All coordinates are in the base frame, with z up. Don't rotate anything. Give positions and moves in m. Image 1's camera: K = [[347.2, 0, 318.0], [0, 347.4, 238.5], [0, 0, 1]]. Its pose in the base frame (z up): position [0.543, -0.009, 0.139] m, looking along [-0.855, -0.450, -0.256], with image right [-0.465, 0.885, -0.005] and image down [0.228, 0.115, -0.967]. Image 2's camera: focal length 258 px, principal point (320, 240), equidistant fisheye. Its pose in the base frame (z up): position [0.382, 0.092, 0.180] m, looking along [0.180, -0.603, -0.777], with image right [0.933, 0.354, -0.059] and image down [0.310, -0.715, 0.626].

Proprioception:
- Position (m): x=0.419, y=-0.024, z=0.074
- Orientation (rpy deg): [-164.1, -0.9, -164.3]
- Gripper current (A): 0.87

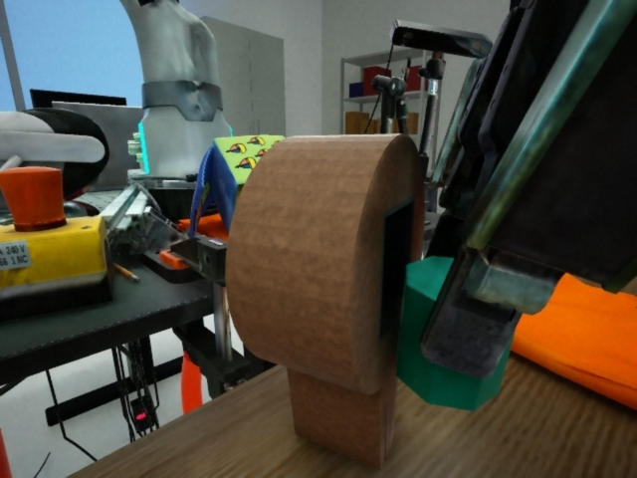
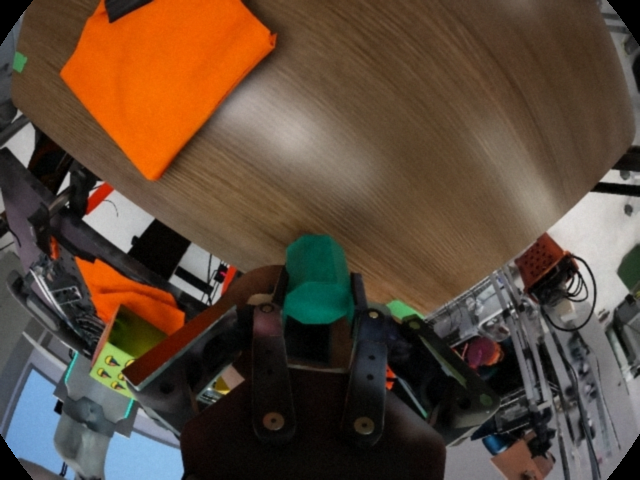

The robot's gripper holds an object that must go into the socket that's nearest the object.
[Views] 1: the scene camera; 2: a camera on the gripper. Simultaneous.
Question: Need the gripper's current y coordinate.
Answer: -0.024 m
